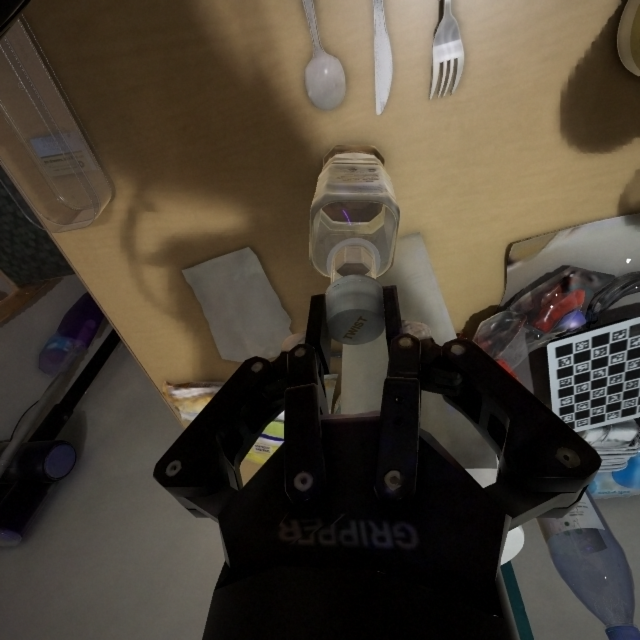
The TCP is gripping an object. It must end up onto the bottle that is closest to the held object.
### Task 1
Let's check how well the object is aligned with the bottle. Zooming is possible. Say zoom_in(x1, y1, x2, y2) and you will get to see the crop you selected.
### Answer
zoom_in(290, 220, 410, 340)
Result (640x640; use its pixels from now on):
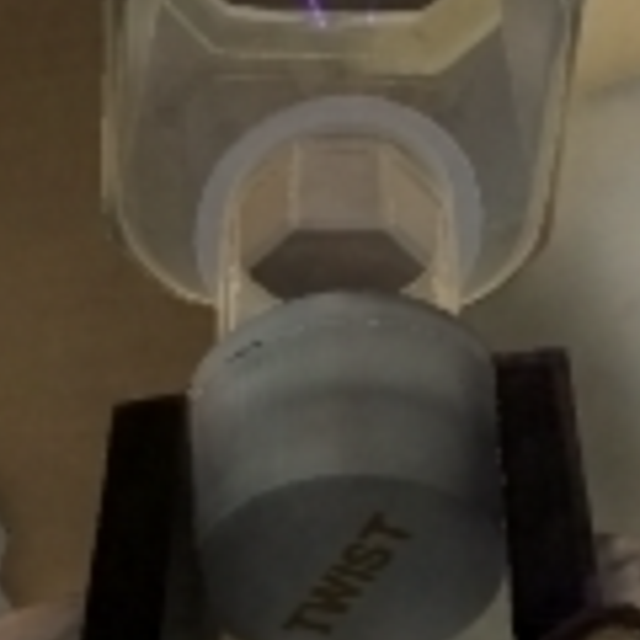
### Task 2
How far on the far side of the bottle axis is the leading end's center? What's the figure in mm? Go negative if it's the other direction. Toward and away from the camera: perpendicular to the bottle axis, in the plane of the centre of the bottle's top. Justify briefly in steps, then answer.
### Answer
Leading end at [343, 407], bottle at [337, 327]
Gap along the axis ≈ 11.6 mm
Pushed straight on, it lands at [342, 346]
Its miss has a component of 19.6 px farther from the camera
Scale that way ≈ 8.34 px/mm
Offset = 19.6 / 8.34 = 2.4 mm
Answer: +2.4
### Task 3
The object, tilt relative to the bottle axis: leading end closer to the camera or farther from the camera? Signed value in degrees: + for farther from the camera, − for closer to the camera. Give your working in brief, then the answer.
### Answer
Leading end at [343, 407]
20 mm back along its center line: [349, 564]
If it were straight, that would be at [343, 526]
The difference has a component of 41.2 px farther from the camera
At about 8.73 px/mm, that's 41.2 / 8.73 = 4.7 mm
Its tail end leans asin(4.7 / 20) = 14° that way, so its leading end points closer to the camera
Answer: -14
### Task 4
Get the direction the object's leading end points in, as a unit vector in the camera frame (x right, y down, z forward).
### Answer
[0.03, -0.77, 0.64]
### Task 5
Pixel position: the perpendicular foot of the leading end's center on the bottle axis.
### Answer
[337, 387]
